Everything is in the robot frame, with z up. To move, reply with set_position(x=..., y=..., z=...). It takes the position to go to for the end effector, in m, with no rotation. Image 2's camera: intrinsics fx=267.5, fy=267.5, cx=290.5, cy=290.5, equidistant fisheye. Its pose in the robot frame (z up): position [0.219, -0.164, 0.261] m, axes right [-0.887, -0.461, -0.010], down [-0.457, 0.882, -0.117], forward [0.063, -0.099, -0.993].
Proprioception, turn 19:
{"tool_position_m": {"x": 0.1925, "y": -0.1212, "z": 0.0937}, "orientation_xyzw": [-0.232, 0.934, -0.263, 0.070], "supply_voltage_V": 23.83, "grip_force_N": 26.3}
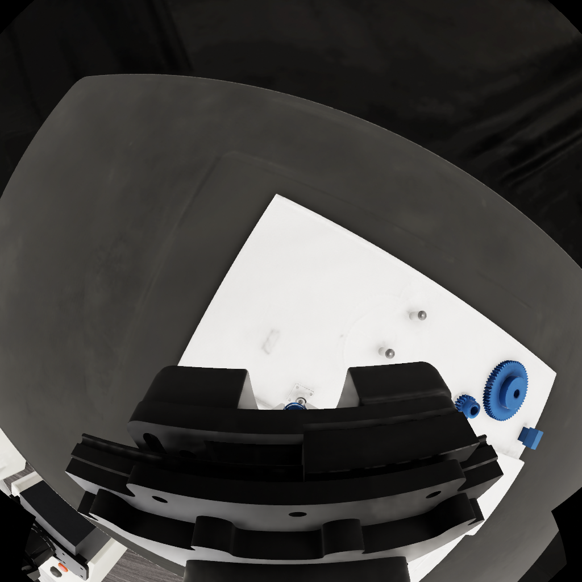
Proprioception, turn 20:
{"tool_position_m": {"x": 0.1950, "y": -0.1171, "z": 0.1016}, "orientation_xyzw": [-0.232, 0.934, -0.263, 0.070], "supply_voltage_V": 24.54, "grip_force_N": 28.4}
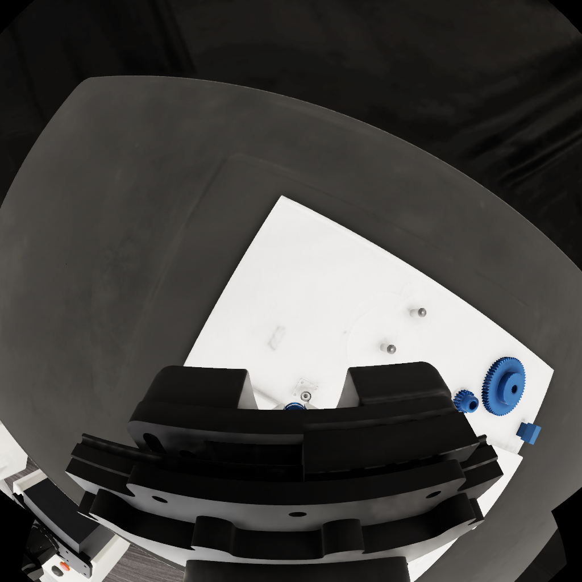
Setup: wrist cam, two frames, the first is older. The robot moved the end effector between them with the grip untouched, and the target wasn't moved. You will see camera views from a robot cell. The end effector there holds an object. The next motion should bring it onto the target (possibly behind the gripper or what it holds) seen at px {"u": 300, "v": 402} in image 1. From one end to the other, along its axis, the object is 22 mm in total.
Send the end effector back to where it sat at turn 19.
set_position(x=0.1925, y=-0.1212, z=0.0937)

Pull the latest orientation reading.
[-0.232, 0.934, -0.263, 0.070]

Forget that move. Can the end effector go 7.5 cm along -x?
set_position(x=0.1200, y=-0.1171, z=0.1016)
